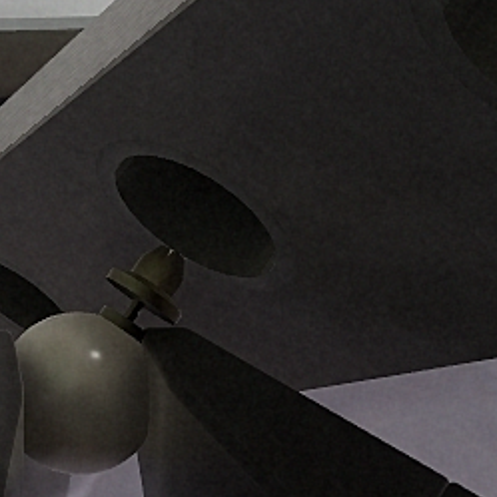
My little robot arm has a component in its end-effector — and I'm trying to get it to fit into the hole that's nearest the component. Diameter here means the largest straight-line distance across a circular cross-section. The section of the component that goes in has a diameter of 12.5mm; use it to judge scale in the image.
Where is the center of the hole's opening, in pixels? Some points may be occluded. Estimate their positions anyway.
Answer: [193, 217]
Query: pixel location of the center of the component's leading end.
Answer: [174, 251]
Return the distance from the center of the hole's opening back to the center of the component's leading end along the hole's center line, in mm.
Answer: 3.5 mm
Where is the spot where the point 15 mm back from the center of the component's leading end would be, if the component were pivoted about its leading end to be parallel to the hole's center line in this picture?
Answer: [75, 396]
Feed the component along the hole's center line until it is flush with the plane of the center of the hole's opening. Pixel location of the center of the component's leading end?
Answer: [196, 219]
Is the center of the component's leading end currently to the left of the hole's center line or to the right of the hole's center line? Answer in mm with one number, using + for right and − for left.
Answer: 0.3
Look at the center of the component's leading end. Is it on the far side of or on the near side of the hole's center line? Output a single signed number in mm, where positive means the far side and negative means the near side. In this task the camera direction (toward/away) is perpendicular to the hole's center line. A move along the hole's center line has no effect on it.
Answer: 0.0
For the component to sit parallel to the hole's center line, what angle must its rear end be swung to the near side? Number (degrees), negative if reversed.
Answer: 17
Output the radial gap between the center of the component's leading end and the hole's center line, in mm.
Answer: 0.3 mm
